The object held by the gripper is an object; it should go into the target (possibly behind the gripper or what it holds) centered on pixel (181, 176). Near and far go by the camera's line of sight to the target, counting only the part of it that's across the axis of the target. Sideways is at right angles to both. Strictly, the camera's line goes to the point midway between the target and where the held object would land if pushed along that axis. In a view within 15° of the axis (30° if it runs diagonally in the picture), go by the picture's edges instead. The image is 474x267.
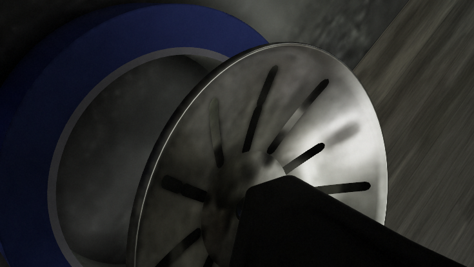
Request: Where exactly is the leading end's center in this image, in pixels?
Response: [243, 208]
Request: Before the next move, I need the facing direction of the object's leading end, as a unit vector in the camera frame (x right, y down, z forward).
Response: [-0.68, -0.11, 0.72]
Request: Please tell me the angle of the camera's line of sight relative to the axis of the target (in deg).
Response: 35 deg
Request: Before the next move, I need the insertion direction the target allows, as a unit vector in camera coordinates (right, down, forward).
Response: [-0.61, -0.20, 0.77]
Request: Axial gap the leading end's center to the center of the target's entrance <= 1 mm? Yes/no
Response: No
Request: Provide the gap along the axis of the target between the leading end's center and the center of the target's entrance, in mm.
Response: 36.6 mm
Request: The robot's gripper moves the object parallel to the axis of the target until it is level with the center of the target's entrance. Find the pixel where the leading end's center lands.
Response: [172, 170]
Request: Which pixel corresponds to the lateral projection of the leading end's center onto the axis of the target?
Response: [252, 215]
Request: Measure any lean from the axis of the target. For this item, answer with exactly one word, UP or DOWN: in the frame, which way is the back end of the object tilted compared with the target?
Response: UP
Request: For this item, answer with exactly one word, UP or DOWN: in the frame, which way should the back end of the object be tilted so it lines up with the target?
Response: DOWN
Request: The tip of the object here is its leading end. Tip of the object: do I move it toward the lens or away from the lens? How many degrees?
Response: Away from the lens, 2°
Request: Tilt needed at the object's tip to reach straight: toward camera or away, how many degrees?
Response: Away, 2°
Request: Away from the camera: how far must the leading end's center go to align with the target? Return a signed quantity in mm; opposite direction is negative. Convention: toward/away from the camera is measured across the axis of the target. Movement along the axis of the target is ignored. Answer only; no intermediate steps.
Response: +4.0
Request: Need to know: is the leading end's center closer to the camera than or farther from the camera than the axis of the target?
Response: Closer
